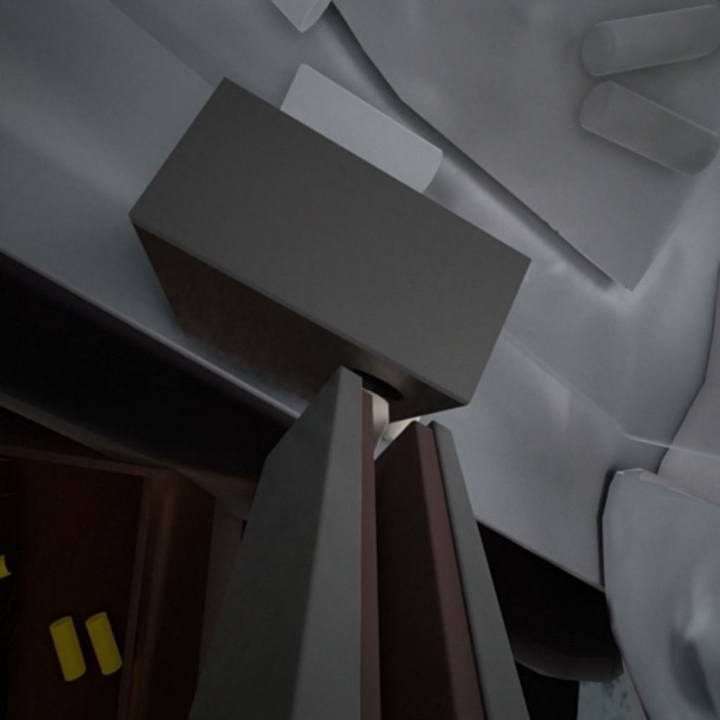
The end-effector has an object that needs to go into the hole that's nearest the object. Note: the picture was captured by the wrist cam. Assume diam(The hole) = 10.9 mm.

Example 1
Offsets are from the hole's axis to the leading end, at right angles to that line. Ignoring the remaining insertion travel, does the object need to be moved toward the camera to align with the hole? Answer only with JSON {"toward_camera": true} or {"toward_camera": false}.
{"toward_camera": false}
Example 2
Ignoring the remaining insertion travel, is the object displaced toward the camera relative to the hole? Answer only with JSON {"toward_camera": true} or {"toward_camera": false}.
{"toward_camera": true}
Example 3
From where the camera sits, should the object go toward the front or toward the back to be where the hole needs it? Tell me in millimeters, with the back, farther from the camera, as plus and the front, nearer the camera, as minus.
+1.8 mm
